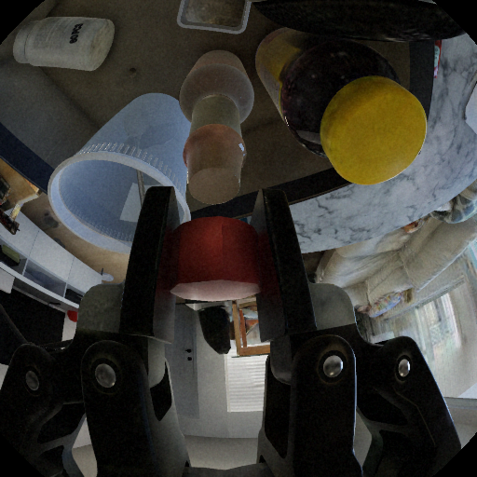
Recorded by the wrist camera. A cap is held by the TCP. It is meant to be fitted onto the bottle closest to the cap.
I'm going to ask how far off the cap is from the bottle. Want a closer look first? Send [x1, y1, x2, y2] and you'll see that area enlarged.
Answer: [120, 120, 310, 310]
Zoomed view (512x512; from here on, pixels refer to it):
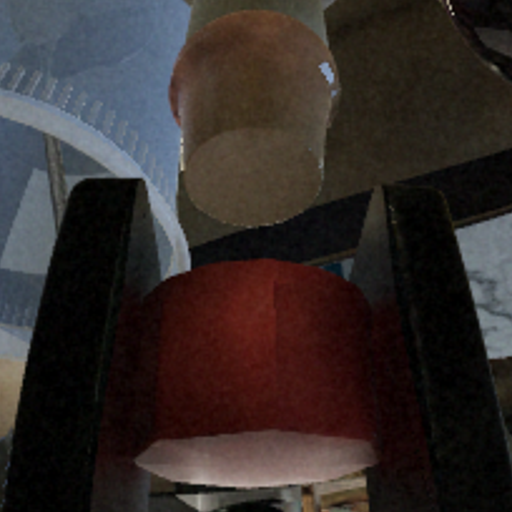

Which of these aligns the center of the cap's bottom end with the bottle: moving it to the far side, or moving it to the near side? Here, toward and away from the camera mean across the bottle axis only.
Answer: far side

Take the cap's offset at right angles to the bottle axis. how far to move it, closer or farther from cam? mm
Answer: farther, 2 mm

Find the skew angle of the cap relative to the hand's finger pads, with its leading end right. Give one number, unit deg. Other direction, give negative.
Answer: 0

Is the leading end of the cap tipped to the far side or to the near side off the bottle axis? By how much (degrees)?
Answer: 5° to the near side

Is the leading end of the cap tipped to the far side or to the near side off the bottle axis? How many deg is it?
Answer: 5° to the near side
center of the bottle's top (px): (252, 181)
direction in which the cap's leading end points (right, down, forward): [-0.06, -0.89, 0.45]
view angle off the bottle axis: 44°
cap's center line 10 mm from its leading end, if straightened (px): (255, 415)
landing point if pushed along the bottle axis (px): (255, 171)
